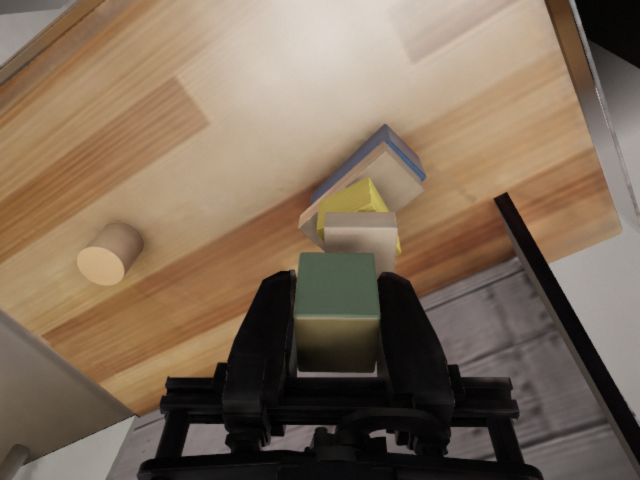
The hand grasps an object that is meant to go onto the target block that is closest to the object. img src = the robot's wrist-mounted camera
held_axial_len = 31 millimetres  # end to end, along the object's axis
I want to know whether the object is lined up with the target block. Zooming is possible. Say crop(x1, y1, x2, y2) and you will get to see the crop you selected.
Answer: crop(260, 130, 470, 340)
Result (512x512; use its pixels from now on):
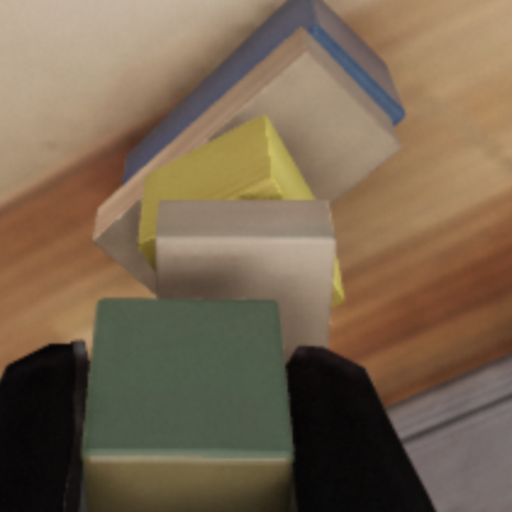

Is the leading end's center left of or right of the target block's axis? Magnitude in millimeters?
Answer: 9 mm left

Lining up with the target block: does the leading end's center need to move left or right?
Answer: Right

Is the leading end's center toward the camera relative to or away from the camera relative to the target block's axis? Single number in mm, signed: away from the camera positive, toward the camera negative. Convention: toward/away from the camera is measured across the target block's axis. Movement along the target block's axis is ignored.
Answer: 0
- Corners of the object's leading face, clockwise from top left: [95, 294], [279, 295], [268, 432], [104, 431]
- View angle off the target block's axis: 34 deg
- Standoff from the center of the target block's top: 14 mm
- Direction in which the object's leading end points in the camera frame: [0.03, -0.64, 0.77]
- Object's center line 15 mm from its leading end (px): [186, 440]
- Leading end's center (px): [186, 367]

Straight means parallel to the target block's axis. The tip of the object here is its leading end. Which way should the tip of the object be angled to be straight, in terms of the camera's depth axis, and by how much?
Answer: Away from the camera, 9°

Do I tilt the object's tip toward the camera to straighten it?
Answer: No.
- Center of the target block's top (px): [243, 316]
